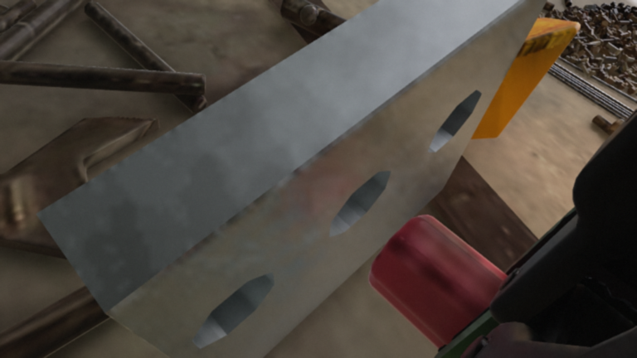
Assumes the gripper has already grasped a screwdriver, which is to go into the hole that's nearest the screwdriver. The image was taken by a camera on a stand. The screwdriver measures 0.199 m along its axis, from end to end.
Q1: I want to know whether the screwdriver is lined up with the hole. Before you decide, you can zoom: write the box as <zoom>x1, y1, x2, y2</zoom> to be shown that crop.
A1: <zoom>270, 88, 540, 358</zoom>
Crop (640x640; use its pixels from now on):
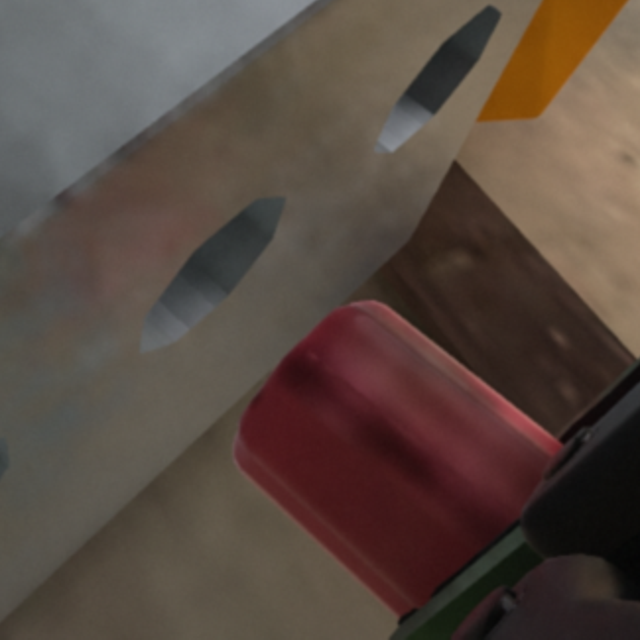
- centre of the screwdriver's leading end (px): (291, 371)
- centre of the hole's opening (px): (213, 275)
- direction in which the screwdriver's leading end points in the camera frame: [-0.70, -0.59, 0.39]
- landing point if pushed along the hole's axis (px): (192, 279)
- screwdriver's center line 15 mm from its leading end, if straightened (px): (399, 469)

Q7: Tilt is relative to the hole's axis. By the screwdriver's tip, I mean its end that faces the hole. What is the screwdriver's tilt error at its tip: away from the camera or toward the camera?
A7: The tip is off by 2° away from the camera.

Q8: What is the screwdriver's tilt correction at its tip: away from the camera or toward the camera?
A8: The tip needs 2° toward the camera.

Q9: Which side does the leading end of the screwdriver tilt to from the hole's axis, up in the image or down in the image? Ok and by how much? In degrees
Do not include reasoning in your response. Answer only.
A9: 2° down

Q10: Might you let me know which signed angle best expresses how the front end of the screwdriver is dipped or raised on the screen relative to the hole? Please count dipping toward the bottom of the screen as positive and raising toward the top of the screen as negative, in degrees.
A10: +2°

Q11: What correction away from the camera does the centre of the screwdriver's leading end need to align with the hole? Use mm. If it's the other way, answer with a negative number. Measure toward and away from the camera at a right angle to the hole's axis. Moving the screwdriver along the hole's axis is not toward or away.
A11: 5.4
